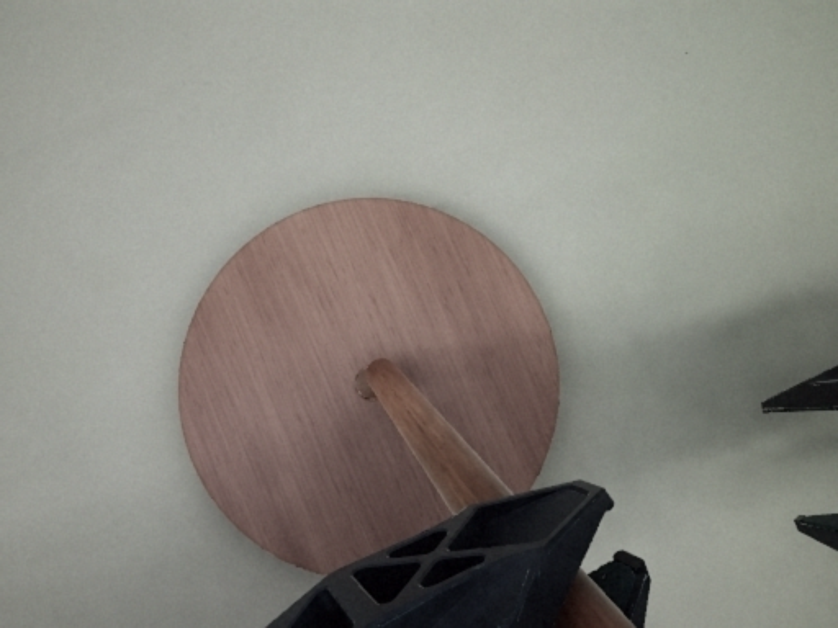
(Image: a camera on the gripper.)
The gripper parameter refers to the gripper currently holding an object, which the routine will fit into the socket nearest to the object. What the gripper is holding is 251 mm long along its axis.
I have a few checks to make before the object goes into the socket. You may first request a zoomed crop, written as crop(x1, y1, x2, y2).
crop(310, 270, 480, 440)
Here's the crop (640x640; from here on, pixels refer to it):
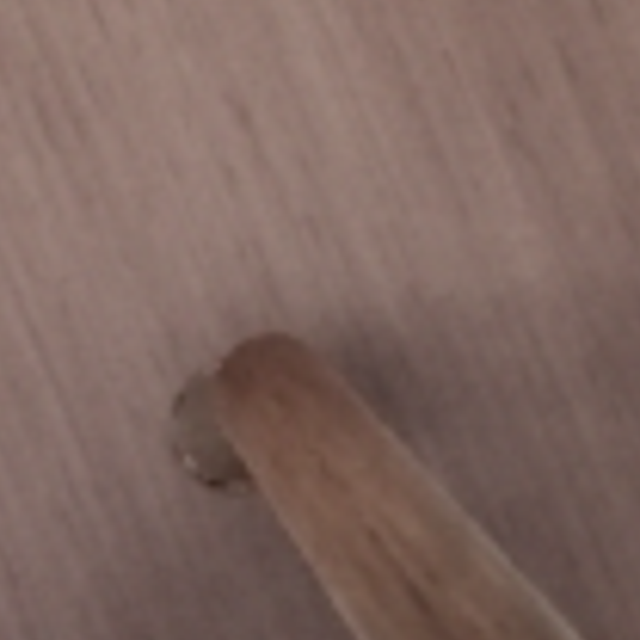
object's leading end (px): [270, 390]
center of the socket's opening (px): [237, 425]
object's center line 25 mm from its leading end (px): [320, 456]
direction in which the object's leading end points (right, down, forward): [-0.24, -0.14, 0.96]
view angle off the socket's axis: 1°
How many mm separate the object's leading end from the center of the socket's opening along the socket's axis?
Unclear when looking along the axis: probably 0 to 8 mm. A look from the side would help.
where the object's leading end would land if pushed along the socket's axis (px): [270, 390]
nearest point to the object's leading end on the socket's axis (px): [237, 425]
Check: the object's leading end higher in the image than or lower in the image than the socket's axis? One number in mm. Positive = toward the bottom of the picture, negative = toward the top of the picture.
-3.5
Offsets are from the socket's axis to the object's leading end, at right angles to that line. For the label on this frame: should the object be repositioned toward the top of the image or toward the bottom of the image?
Bottom
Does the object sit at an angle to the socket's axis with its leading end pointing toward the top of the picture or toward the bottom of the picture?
up
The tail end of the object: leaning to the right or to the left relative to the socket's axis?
right
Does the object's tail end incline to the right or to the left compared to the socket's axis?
right
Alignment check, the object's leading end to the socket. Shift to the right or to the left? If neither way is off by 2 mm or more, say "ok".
left
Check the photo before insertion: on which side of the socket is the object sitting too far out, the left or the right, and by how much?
The right, 3.3 mm
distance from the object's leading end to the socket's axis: 4.8 mm
